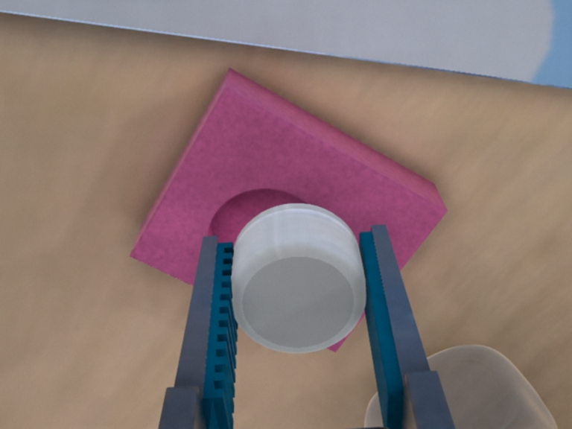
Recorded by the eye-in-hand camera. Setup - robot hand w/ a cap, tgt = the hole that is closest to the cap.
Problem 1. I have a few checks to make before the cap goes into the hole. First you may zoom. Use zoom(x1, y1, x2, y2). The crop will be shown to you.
zoom(180, 20, 520, 360)
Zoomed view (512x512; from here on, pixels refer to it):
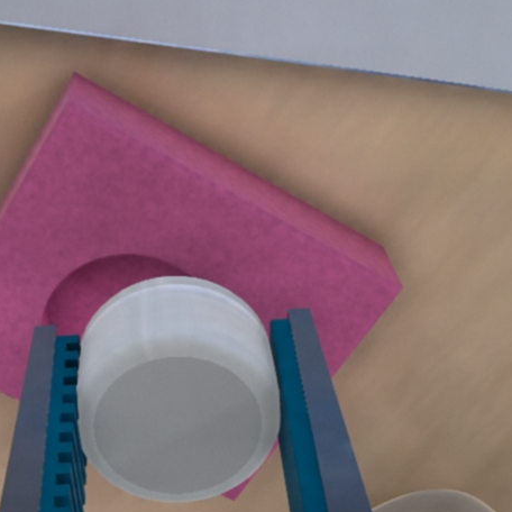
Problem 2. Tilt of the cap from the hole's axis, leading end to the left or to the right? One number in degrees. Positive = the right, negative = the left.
0
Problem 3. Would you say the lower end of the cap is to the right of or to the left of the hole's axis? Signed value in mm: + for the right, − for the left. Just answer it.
8
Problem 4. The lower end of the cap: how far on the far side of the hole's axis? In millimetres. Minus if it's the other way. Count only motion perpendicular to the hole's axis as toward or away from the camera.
-10
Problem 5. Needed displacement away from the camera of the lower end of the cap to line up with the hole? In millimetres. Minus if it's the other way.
10
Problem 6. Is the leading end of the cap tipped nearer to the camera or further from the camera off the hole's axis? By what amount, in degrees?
nearer, 1°
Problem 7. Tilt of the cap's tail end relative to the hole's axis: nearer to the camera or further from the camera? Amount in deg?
further, 1°
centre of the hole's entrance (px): [129, 333]
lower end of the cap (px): [174, 353]
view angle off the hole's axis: 30°
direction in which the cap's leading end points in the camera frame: [-0.01, -0.48, 0.88]
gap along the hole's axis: 24 mm
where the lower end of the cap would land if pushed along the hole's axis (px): [171, 288]
